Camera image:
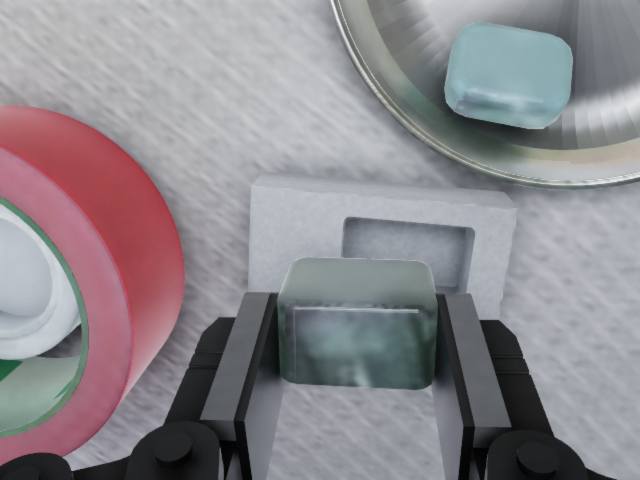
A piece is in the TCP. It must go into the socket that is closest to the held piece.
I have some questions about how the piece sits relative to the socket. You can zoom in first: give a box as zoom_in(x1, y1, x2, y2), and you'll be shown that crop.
zoom_in(250, 60, 580, 390)
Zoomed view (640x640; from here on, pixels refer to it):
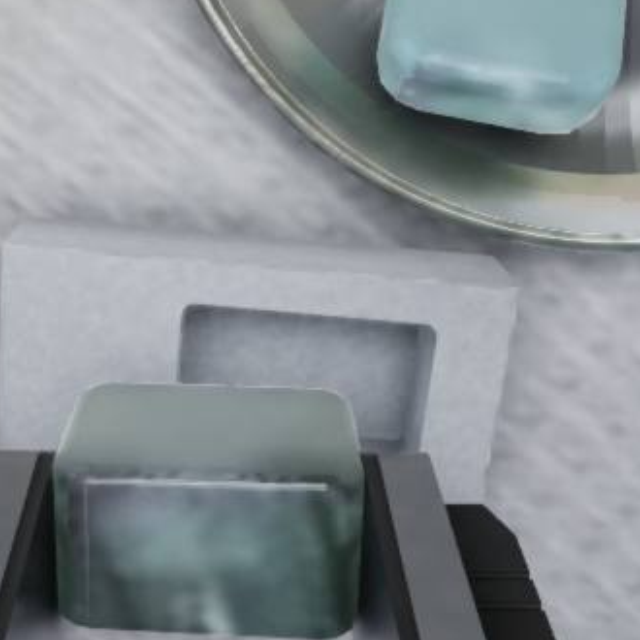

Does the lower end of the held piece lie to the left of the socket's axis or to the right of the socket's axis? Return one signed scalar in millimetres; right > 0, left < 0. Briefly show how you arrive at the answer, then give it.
Leading end at [213, 453], socket at [300, 392]
Gap along the axis ≈ 33.7 mm
Pushed straight in, it lands at [220, 362]
Its miss has a component of 78.9 px left
Scale that way ≈ 6.85 px/mm
Offset = 78.9 / 6.85 = 11.5 mm
So: -11.5

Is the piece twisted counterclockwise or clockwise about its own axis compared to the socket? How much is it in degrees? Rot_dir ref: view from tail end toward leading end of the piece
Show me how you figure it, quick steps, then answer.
Across its leading end, its midline runs from [93, 448] to [336, 458]
Matched to the socket, that would run from [93, 441] to [335, 465]
So it's rolled about 4° counterclockwise
So: 4 degrees counterclockwise

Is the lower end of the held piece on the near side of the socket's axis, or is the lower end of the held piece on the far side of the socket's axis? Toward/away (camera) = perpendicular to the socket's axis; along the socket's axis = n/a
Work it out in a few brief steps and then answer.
Leading end at [213, 453], socket at [300, 392]
Gap along the axis ≈ 33.7 mm
Pushed straight in, it lands at [220, 362]
Its miss has a component of 31.8 px to the near side
Scale that way ≈ 6.43 px/mm
Offset = 31.8 / 6.43 = 4.9 mm
So: near side
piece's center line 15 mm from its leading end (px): [208, 511]
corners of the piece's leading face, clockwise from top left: [91, 377], [340, 384], [332, 528], [94, 517]
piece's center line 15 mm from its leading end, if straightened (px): [209, 509]
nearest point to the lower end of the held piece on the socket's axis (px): [312, 490]
